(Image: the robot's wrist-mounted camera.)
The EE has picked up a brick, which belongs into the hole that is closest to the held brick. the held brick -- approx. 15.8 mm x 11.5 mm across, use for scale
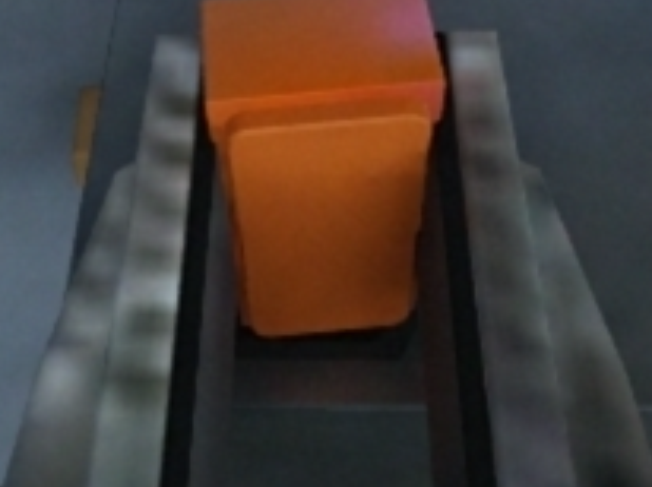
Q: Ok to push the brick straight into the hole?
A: Not yet. Turn the brick 6° clockwise, as seen from its tail end. Move the brick 3.7 mm to the left and 4.3 mm away from the viewer. Then guide it straight in.

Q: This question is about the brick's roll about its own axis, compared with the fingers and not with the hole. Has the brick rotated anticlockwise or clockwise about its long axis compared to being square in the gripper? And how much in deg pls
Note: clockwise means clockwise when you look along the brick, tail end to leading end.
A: Anticlockwise, 6°

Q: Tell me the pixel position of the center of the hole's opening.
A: (284, 263)

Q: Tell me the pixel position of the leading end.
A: (323, 280)

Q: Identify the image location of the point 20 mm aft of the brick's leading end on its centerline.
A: (321, 152)

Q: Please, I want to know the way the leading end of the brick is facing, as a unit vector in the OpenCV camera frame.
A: [0.04, 0.63, 0.78]

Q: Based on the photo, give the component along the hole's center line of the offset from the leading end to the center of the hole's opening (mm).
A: 4.1 mm

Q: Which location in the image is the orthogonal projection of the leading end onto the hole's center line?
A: (283, 241)

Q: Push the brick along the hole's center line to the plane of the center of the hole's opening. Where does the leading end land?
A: (323, 301)

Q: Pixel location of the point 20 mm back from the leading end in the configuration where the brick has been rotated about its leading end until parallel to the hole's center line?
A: (325, 149)
